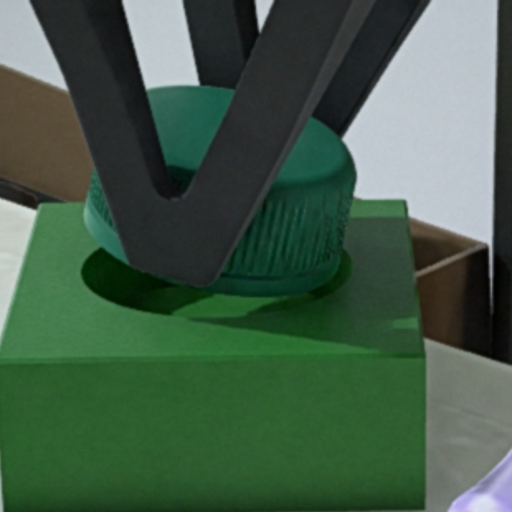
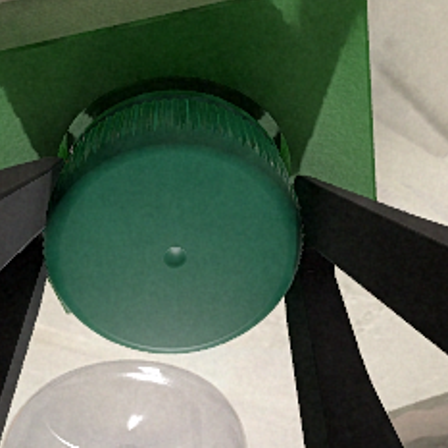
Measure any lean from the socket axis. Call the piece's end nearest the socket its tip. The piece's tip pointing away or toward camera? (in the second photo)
away
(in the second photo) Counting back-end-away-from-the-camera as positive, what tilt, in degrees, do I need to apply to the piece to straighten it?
13 degrees
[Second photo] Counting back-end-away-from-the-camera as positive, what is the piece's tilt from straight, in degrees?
-13 degrees
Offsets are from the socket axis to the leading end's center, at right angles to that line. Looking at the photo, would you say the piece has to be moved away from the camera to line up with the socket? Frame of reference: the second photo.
No
